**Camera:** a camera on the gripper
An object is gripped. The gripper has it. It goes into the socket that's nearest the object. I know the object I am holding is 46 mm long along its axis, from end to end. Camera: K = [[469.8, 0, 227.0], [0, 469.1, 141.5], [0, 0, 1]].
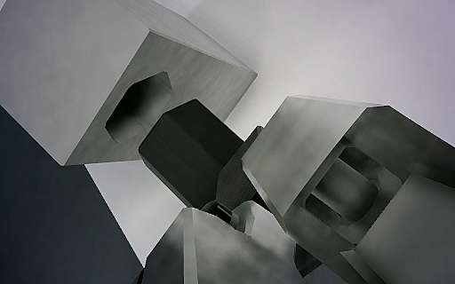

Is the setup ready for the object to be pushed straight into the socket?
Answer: Yes. It's lined up and straight, so push it straight in.
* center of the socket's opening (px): (141, 108)
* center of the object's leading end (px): (168, 130)
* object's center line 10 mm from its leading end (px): (195, 156)
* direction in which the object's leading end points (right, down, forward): [-0.71, -0.65, 0.28]
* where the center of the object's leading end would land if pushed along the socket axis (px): (142, 107)
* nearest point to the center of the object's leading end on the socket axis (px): (167, 132)
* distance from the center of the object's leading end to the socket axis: 0 mm
